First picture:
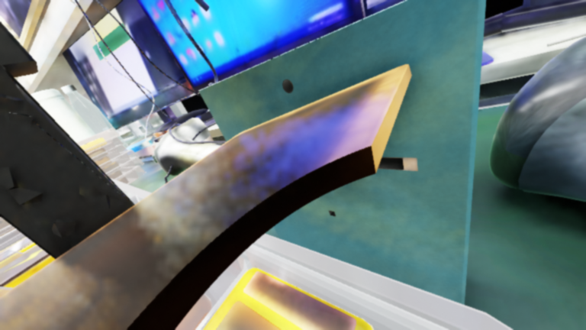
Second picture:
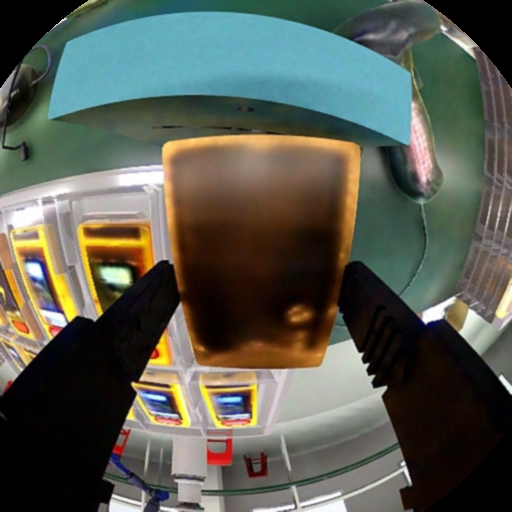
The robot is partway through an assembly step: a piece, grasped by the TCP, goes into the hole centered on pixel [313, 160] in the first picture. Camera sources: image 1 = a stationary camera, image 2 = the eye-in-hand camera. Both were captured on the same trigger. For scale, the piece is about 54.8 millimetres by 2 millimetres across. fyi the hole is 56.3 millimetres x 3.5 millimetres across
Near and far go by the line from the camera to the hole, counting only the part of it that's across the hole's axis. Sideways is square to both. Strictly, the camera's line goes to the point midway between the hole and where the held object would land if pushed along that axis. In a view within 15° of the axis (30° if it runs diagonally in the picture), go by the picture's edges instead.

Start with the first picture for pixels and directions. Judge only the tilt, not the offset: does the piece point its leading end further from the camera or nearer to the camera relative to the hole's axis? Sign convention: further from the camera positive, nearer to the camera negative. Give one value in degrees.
+5
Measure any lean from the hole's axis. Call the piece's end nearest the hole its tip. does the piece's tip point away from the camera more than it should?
yes
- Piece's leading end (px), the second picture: (261,135)
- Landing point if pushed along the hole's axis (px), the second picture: (263,118)
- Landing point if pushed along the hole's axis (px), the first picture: (308,105)
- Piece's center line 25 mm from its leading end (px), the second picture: (261,225)
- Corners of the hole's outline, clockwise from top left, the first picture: (259,154), (402,158), (403,169), (263,161)
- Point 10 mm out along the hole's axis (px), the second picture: (237,156)
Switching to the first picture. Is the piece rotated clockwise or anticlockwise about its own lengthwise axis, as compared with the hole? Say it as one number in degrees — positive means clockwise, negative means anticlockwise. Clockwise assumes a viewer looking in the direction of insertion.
-9
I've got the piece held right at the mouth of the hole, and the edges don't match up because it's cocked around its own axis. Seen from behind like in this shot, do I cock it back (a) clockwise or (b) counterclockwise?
a
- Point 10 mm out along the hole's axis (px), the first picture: (297,177)
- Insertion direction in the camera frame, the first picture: [0.57, -0.56, 0.60]
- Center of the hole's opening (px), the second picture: (240,129)
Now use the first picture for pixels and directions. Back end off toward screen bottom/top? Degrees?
Toward screen bottom, 3°
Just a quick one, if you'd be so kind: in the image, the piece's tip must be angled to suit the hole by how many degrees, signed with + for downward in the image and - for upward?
+3°
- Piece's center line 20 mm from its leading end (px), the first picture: (254,149)
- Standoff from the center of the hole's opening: 5 mm
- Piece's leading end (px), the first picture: (299,112)
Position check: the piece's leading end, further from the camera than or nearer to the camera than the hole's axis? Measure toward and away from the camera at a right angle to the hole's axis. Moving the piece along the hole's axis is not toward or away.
Nearer
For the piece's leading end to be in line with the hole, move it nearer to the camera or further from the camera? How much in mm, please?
Further, 14 mm
